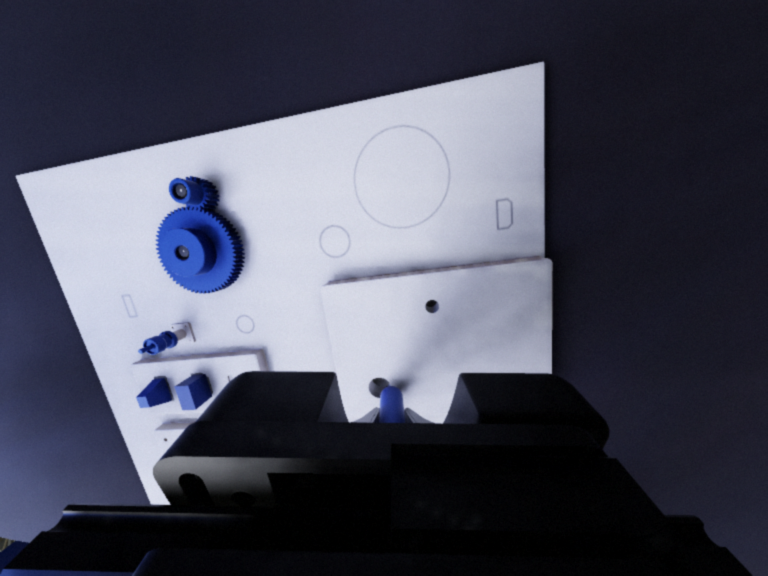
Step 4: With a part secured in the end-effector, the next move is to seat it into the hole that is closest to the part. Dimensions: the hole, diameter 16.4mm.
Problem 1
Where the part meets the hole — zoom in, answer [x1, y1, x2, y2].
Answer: [340, 350, 440, 450]
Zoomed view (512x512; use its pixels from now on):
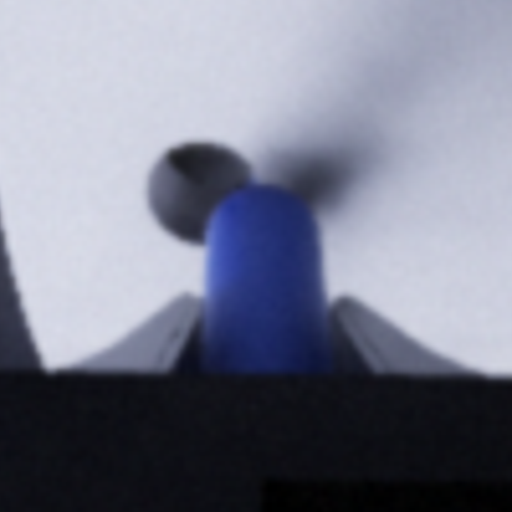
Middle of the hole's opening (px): (204, 195)
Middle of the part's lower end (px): (263, 238)
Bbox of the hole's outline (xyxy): [147, 142, 262, 246]
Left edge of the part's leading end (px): (207, 229)
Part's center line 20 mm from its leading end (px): (265, 319)
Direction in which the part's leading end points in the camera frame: [0.02, -0.05, 1.00]
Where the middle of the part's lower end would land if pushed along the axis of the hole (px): (266, 208)
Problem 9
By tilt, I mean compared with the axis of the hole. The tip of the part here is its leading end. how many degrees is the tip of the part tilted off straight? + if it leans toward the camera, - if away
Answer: -10.0°
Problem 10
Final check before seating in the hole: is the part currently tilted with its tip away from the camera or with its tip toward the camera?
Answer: It is tilted with its tip 10.0° away from the camera.
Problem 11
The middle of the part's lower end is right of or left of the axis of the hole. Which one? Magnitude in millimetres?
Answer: 9.2 mm right
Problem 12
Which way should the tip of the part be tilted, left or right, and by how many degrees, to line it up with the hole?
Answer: Right, 3.3 degrees
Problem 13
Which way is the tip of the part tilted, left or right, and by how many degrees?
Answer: Left, 3.3 degrees
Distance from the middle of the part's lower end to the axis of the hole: 9.2 mm
